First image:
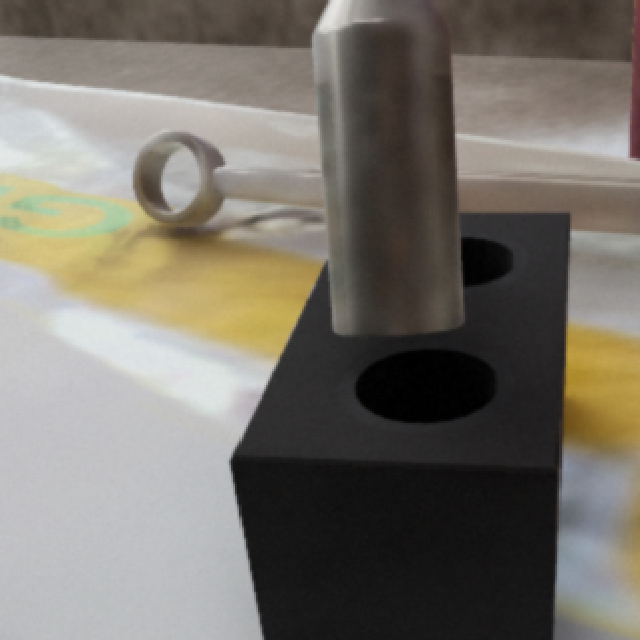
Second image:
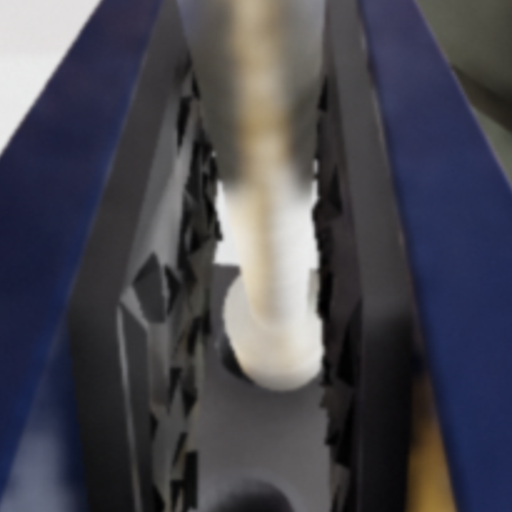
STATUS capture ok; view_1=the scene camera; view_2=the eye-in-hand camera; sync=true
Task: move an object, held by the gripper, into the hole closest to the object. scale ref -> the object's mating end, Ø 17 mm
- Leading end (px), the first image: (398, 329)
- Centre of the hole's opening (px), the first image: (426, 384)
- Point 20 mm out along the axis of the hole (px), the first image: (418, 239)
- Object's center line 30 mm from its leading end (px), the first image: (386, 85)
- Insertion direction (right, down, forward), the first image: [0.06, 0.83, 0.56]
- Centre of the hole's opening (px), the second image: (264, 341)
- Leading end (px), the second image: (282, 345)
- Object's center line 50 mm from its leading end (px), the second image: (273, 295)
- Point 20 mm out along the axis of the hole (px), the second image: (258, 283)
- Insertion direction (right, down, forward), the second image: [-0.01, 0.59, 0.80]
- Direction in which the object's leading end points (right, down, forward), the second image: [-0.04, 0.25, 0.97]
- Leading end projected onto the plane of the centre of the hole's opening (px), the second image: (283, 360)
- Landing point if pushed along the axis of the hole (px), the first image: (401, 367)
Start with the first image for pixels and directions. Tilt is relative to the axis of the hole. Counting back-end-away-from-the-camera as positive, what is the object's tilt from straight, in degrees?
22 degrees
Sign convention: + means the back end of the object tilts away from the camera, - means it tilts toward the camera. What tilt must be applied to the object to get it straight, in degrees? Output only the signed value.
-22
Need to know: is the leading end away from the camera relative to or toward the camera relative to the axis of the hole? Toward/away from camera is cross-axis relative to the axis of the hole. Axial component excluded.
Away
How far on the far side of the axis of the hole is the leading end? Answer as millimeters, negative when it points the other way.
4.6
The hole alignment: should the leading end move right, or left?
Right
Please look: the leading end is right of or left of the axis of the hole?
Left
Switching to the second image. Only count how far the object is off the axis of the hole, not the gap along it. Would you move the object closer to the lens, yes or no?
No
